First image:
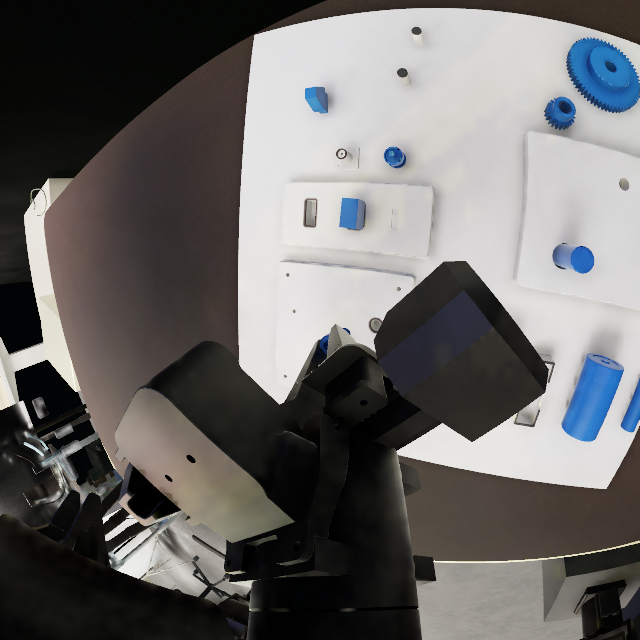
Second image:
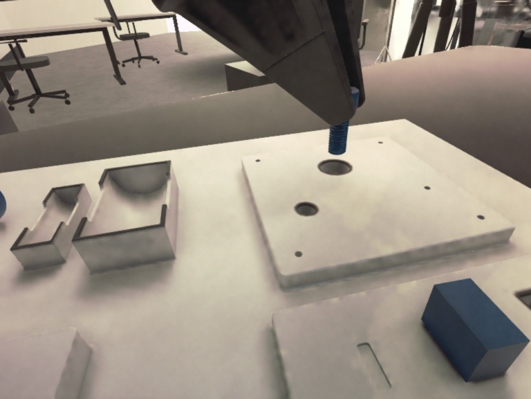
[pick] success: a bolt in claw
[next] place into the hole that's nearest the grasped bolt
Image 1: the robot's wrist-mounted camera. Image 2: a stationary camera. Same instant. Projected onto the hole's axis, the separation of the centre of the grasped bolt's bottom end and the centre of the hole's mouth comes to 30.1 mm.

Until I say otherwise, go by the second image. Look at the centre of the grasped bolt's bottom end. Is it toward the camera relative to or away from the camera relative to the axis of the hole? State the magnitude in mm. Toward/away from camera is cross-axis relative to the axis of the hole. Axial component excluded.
away, 5.3 mm
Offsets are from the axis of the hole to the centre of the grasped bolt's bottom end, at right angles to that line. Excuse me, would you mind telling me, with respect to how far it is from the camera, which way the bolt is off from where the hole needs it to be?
Too far from the camera
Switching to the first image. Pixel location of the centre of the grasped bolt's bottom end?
(345, 333)
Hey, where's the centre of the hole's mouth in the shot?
(376, 325)
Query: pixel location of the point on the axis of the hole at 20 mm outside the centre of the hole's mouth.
(369, 332)
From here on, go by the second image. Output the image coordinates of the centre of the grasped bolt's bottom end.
(336, 151)
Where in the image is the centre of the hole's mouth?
(306, 208)
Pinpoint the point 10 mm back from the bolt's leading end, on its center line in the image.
(339, 131)
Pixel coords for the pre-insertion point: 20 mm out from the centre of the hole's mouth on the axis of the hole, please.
(307, 174)
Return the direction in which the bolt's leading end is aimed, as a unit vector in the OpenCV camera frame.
[0.04, 0.82, 0.58]
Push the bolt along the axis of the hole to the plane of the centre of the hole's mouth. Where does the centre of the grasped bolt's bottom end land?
(332, 204)
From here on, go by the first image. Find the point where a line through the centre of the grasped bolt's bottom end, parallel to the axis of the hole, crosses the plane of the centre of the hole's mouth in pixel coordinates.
(358, 322)
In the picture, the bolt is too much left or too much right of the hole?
Too much left
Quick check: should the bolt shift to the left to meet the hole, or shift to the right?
It should shift to the right.
